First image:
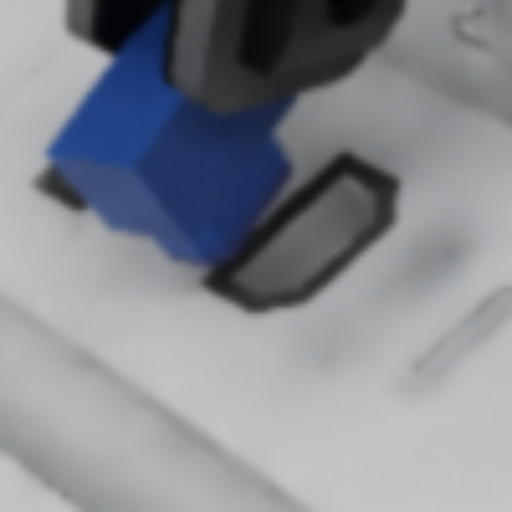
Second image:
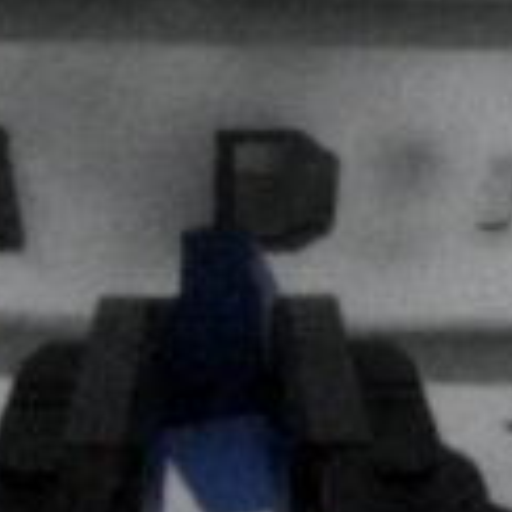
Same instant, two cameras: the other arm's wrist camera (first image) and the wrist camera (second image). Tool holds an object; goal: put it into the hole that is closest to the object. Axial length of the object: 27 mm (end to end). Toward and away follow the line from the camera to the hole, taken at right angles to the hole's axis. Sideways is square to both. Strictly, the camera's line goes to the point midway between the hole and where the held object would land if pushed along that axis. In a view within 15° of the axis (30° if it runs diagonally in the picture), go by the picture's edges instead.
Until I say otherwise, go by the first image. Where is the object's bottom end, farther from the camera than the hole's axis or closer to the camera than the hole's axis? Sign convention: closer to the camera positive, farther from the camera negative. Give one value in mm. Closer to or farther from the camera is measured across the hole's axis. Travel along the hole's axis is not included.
-3.5

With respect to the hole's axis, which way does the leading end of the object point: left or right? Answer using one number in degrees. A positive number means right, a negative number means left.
+2

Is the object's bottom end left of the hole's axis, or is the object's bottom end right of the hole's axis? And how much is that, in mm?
5.0 mm left

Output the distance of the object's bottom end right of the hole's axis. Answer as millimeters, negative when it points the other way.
-5.0
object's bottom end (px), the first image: (237, 207)
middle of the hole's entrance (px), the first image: (309, 238)
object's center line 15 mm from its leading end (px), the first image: (187, 139)
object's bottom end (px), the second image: (233, 266)
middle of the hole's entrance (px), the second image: (275, 195)
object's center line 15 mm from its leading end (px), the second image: (234, 376)
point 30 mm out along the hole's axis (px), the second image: (276, 410)
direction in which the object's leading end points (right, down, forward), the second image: [-0.02, -0.72, 0.70]
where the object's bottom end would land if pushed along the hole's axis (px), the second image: (235, 213)
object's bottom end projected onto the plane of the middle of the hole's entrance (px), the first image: (260, 244)
